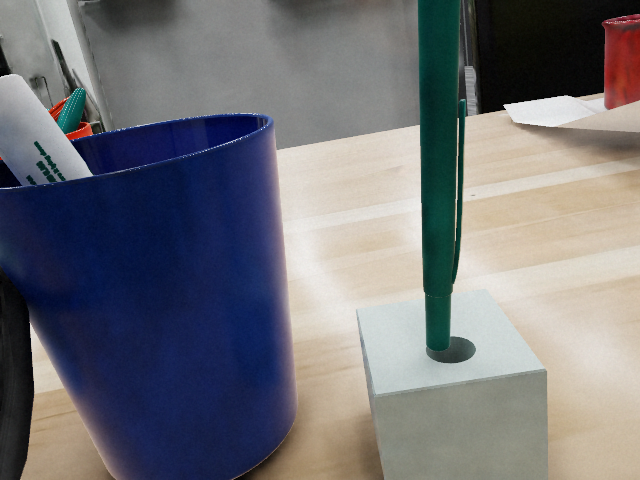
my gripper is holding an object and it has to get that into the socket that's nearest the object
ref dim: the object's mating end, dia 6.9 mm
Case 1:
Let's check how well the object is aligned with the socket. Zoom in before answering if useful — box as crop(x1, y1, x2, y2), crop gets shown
crop(370, 250, 540, 420)
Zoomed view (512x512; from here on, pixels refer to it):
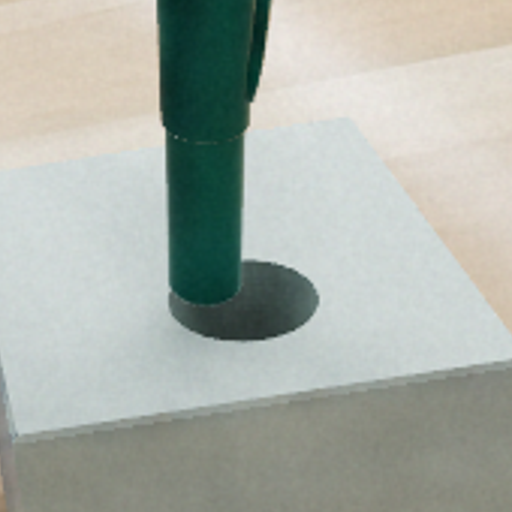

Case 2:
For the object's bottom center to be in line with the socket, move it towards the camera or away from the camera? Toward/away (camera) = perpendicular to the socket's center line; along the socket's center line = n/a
Away

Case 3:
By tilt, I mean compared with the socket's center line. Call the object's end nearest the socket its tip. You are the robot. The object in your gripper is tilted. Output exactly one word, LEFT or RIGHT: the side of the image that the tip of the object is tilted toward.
LEFT

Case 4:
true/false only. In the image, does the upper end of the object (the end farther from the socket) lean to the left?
false

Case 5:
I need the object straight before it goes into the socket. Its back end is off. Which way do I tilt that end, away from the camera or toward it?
Away from the camera.

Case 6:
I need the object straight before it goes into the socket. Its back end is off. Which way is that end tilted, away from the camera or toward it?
Toward the camera.

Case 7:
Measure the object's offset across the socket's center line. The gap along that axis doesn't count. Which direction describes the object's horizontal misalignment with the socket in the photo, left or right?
Left

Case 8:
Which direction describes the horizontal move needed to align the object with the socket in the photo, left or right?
Right
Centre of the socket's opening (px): [242, 299]
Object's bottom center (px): [204, 288]
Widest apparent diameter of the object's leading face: 73 px
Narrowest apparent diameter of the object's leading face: 42 px
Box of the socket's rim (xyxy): [167, 259, 318, 341]
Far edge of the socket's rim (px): [238, 259]
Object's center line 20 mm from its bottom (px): [206, 76]
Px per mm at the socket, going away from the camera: 6.6
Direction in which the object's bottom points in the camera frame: [0.08, 0.91, 0.41]
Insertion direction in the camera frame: [0.15, 0.92, 0.35]
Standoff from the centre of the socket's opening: 1.8 mm
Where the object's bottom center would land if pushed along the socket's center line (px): [206, 306]
